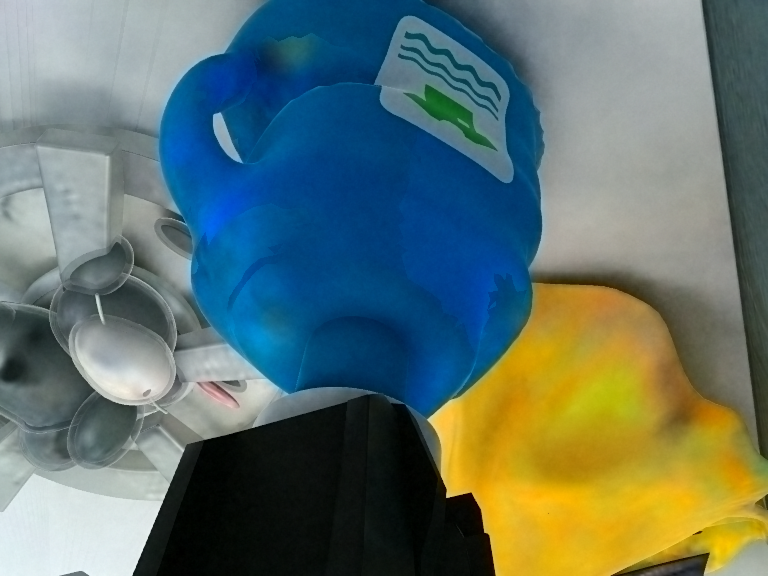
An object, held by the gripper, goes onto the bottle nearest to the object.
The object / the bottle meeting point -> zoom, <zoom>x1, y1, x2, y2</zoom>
<zoom>220, 300, 480, 560</zoom>
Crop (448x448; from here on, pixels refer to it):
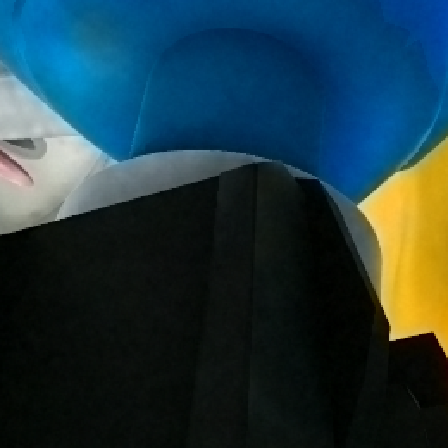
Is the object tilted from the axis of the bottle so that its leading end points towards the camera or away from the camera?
Towards
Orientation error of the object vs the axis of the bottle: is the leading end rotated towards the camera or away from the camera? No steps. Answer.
Towards
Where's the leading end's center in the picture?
(218, 245)
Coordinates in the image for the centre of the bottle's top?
(219, 198)
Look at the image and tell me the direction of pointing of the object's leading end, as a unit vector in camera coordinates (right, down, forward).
[0.07, -0.72, 0.69]
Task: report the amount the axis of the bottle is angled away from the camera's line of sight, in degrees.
44
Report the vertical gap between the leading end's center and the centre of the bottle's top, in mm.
5.2
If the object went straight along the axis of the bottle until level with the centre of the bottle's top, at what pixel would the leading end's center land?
(225, 198)
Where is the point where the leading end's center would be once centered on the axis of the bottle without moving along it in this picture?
(212, 245)
